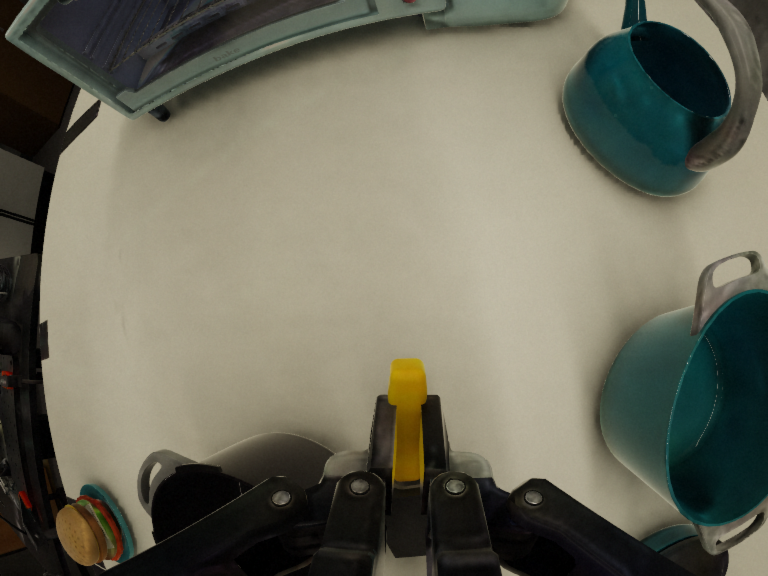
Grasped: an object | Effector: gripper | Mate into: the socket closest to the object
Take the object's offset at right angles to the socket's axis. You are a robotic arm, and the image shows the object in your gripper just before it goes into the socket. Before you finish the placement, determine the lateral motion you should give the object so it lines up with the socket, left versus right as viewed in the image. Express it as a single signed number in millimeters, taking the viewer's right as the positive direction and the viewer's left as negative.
+2.9 mm
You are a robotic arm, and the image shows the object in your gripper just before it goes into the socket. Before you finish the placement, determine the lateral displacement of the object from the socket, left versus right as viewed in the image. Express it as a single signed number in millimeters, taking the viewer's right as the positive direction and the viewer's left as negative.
-2.9 mm
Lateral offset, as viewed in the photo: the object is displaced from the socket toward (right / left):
Left
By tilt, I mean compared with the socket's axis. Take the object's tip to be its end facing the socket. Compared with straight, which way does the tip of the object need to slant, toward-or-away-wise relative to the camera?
Toward the camera
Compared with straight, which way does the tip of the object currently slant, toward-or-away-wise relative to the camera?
Away from the camera
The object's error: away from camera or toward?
Toward the camera.
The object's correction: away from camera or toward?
Away from the camera.
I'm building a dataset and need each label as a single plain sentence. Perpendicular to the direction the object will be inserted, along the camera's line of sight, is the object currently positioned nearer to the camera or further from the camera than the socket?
It is positioned nearer to the camera.
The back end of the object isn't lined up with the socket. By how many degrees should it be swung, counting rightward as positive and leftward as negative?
-13°
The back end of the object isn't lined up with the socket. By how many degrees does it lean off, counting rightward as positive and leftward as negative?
+13°
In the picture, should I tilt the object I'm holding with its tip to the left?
No
